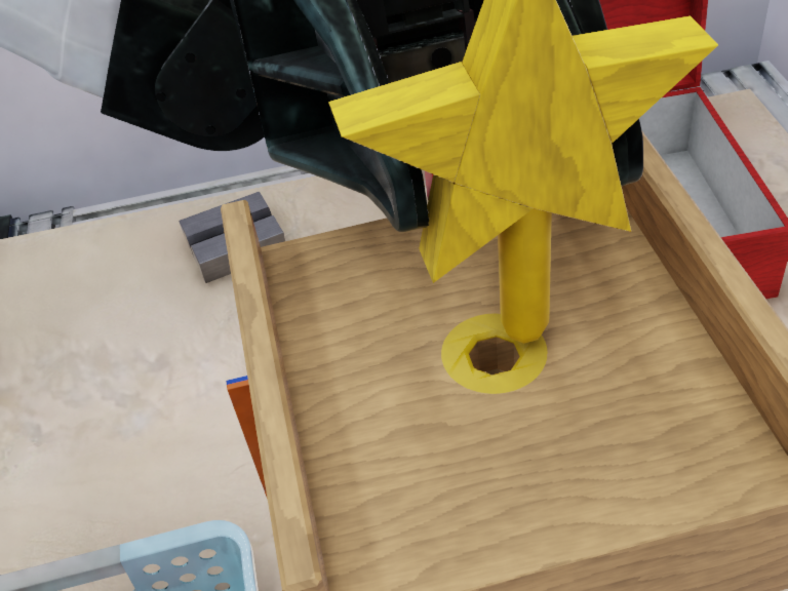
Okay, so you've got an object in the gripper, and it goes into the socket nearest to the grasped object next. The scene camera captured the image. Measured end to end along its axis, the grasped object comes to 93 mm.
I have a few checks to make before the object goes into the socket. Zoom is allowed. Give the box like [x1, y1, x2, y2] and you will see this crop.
[420, 200, 610, 390]
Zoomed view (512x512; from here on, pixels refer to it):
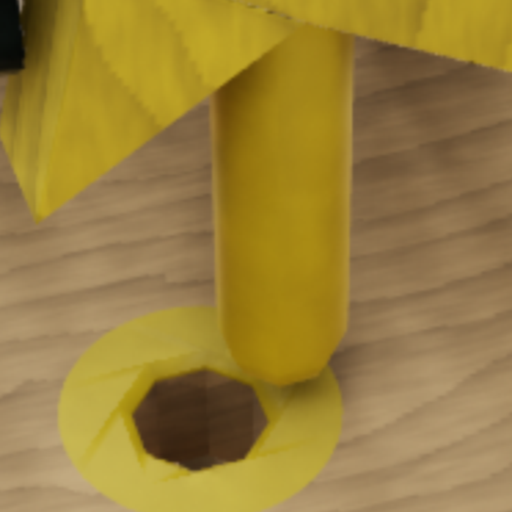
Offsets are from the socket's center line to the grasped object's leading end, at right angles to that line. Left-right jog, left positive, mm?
7.1 mm
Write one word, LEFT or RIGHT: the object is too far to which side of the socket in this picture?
RIGHT
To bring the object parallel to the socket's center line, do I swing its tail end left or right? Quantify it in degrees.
0°
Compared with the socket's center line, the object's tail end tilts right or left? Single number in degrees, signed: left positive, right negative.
0
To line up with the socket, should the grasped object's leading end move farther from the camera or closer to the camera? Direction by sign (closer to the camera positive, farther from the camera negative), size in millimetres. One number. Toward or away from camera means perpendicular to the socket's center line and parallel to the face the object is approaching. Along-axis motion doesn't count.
3.6
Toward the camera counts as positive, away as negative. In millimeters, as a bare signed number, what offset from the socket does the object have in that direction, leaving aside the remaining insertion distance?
-3.6
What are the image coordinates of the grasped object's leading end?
(282, 350)
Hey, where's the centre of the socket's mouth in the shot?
(199, 409)
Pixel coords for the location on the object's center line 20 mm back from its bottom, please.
(281, 181)
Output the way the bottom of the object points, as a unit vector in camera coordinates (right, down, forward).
[0.10, 0.69, 0.72]
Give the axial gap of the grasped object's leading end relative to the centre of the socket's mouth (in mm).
3.4
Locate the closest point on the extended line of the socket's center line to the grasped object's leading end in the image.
(198, 383)
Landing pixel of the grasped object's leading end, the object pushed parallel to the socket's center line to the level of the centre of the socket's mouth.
(282, 376)
